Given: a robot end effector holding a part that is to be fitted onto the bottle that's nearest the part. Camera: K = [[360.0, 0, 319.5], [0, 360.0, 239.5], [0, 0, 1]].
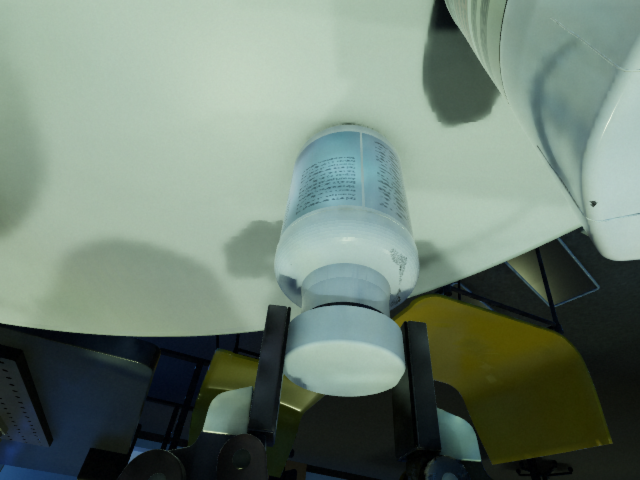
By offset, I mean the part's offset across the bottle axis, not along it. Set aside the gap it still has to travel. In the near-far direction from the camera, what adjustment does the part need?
Move it nearer the camera.
